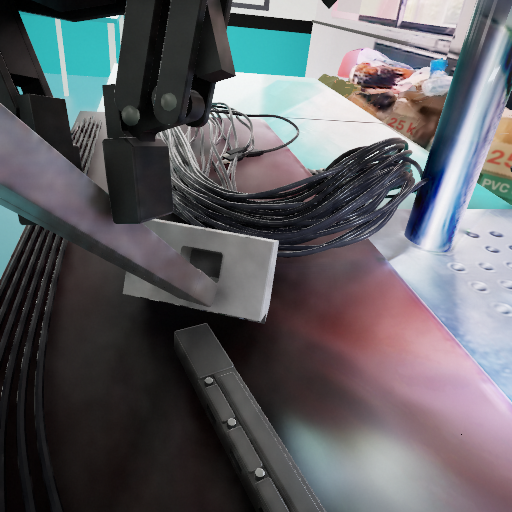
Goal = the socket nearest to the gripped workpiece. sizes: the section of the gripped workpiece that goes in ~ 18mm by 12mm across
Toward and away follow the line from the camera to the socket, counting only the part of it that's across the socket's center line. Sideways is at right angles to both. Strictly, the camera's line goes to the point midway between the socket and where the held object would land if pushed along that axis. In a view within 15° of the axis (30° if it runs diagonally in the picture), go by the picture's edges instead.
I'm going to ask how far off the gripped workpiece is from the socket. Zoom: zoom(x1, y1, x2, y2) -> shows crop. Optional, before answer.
zoom(120, 200, 280, 360)
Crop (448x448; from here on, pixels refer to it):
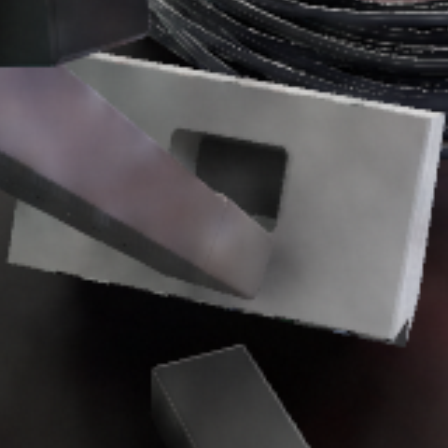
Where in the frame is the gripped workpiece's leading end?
(219,256)
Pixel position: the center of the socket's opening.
(223,180)
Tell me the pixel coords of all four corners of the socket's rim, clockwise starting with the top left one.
(172,126), (289,148), (274,234), (159,211)
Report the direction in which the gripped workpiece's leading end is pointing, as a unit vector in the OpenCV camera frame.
[0.14, 0.26, 0.96]
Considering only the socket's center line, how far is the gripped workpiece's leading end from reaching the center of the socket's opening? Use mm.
3.3 mm
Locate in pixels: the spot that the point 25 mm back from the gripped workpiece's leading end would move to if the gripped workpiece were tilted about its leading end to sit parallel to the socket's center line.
(175,278)
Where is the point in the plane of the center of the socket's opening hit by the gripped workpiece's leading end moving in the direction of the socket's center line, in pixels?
(224,253)
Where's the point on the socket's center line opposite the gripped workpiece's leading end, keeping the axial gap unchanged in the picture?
(218,181)
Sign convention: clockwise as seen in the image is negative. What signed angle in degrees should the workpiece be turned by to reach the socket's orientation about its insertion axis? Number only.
5
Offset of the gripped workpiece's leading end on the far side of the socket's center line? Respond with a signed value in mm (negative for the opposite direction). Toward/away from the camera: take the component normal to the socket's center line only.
4.7
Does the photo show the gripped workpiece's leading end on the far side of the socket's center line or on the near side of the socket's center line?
Far side
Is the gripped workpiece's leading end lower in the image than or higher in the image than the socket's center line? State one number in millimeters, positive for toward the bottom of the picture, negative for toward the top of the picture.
12.3
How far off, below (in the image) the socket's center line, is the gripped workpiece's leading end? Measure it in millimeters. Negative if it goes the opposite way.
12.3
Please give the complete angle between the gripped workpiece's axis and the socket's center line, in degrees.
18°
